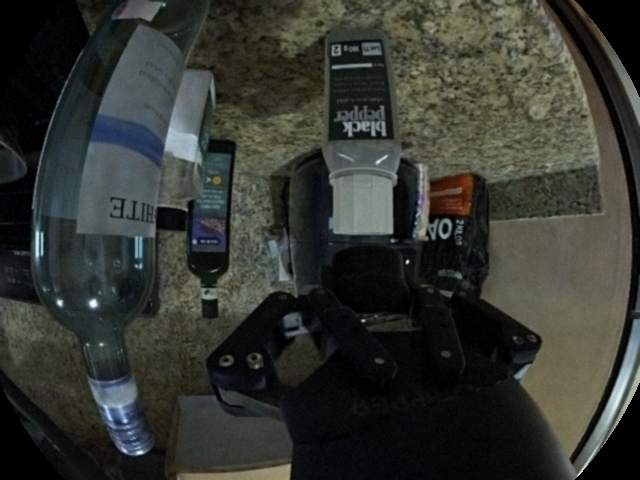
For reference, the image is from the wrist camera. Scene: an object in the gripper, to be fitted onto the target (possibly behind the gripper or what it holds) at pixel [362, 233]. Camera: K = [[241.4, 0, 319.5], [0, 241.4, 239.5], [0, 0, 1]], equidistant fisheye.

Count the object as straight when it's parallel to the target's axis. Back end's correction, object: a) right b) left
b

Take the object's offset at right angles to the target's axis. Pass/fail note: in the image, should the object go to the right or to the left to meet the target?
To the left

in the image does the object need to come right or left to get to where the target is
left

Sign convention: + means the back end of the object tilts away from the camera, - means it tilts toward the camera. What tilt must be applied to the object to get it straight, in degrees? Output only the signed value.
+24

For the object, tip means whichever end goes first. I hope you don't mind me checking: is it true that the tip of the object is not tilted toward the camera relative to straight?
Yes

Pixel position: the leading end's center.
[366, 259]

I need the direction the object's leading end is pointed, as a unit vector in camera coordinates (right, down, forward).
[0.02, -0.90, 0.44]

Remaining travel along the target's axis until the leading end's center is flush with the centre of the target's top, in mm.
17.4 mm

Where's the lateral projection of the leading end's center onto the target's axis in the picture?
[362, 258]

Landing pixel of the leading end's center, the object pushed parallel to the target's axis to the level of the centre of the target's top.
[367, 232]

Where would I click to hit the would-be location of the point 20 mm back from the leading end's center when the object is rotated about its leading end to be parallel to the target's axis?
[365, 289]
